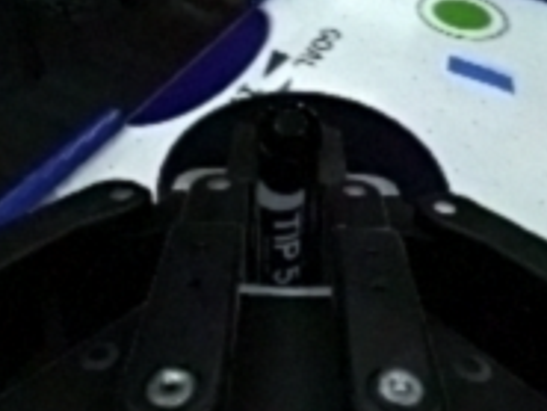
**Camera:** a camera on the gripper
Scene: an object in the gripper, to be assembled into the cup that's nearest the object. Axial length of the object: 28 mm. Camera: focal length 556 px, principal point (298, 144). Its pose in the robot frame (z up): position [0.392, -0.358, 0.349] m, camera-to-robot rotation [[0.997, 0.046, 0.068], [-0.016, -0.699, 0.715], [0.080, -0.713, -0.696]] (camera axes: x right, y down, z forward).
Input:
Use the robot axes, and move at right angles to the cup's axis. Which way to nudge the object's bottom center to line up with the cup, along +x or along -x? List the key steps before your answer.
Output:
Move right ≈ 6.7 mm, along [1.00, -0.10, 0.00]
Move to the far side ≈ 0.6 mm, along [0.10, 1.00, 0.00]
x: 6.7 × 1.0 + 0.6 × 0.1 = 6.8 mm
So: +x

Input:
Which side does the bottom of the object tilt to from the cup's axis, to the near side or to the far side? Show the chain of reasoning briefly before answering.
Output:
If it were straight, the object would be seen about 43° from end-on
It's seen about 25° from end-on
Its top leans 43 - 25 = 18° to the near side, so its bottom points to the far side
So: far side

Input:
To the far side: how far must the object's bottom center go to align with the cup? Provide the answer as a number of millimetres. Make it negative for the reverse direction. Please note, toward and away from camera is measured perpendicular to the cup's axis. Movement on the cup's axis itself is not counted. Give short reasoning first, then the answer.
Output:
Bottom at (285, 170), cup at (306, 182)
Gap along the axis ≈ 4.7 mm
Pushed straight in, it lands at (284, 181)
Its miss has a component of 1.6 px to the near side
Scale that way ≈ 2.48 px/mm
Offset = 1.6 / 2.48 = 0.6 mm
So: 0.6

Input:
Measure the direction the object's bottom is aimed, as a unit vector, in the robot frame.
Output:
[0.02, 0.30, -0.95]

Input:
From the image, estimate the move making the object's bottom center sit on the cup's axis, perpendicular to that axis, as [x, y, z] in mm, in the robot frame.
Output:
[6.7, 0.0, 0.0]

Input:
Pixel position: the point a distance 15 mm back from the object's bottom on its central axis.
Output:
(287, 146)

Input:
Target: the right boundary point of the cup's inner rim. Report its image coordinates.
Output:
(447, 198)

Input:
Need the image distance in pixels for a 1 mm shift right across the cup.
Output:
3.3

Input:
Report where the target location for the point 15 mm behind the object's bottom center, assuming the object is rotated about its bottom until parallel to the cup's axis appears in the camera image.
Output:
(288, 133)

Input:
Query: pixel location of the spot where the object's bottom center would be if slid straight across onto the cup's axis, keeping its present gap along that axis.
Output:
(308, 171)

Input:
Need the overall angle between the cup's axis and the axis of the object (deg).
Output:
18
